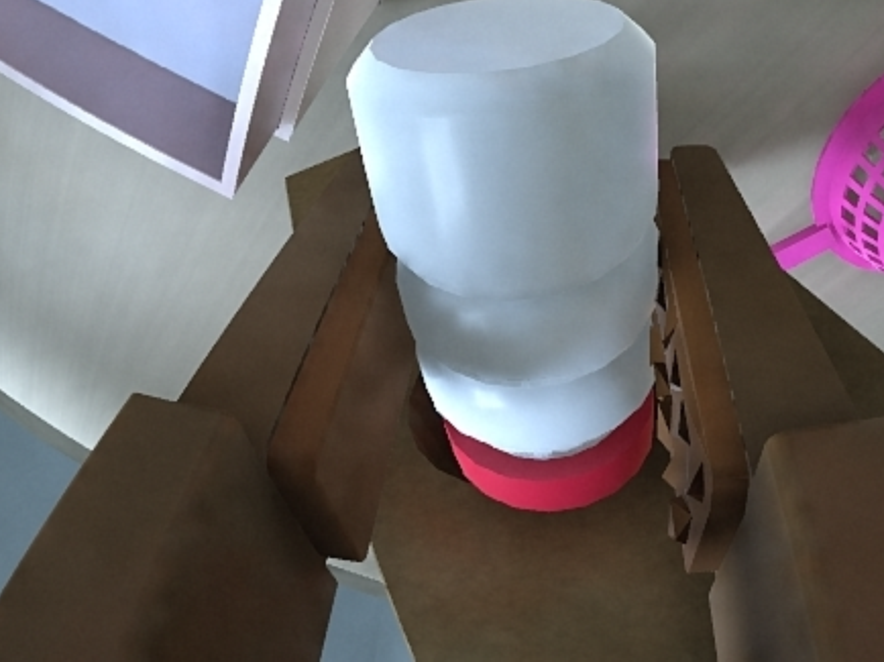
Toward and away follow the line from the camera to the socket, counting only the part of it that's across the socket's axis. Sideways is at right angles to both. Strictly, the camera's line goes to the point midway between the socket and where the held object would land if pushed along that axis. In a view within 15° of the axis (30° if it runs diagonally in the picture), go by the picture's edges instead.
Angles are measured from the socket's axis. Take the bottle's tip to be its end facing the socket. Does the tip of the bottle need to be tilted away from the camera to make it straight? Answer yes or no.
yes
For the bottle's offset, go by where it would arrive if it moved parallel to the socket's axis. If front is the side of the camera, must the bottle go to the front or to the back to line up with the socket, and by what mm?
To the back, 10.5 mm.
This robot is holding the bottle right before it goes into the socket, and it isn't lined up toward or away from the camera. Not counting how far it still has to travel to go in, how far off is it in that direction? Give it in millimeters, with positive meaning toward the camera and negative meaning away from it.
+10.5 mm
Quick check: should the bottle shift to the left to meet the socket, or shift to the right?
It should shift to the left.
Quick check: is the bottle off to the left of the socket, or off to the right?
It's off to the right.
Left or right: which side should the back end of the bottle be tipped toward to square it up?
Left
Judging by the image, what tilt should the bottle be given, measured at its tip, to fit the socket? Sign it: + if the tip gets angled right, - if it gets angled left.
8°
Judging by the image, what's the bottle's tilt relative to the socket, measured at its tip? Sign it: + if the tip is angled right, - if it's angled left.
-8°
